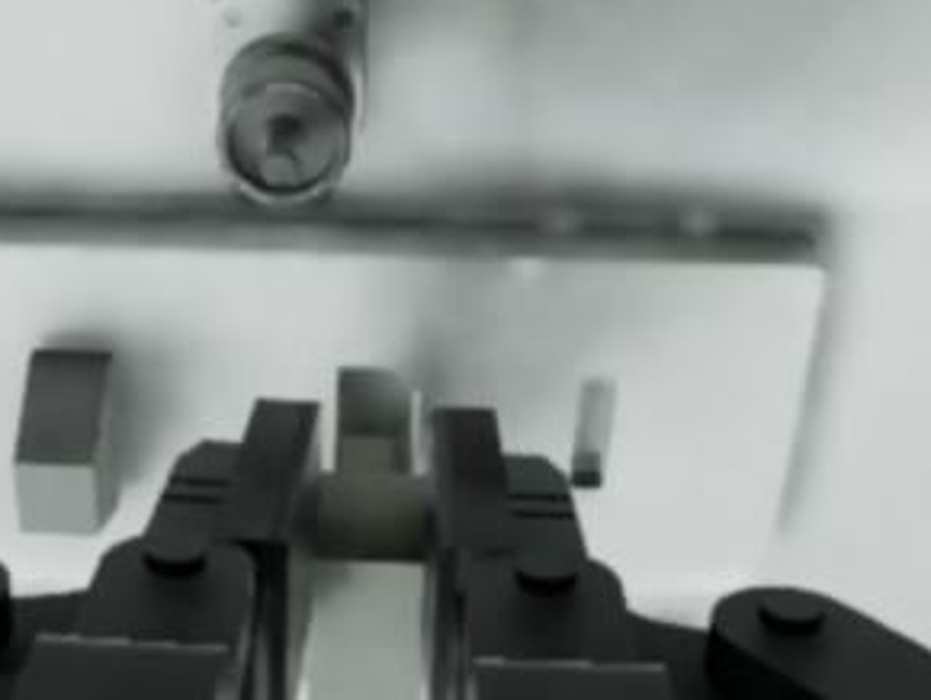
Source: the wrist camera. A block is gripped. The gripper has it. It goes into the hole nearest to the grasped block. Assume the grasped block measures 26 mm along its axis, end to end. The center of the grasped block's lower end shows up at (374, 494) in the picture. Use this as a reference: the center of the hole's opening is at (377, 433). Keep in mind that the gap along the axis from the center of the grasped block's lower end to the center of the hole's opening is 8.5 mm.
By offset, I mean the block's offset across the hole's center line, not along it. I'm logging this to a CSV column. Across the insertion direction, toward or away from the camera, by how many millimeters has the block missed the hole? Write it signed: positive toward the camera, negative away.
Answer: -3.3

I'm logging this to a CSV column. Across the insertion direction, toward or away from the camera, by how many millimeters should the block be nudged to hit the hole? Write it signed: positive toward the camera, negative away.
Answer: 3.3

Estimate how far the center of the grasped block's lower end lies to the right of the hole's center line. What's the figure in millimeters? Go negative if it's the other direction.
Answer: -0.6

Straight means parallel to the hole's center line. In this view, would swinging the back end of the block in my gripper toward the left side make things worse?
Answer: Yes
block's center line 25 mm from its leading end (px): (366, 632)
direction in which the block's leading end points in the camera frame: [0.04, -0.44, 0.90]
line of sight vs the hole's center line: 32°
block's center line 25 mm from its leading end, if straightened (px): (379, 627)
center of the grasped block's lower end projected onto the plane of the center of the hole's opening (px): (373, 456)
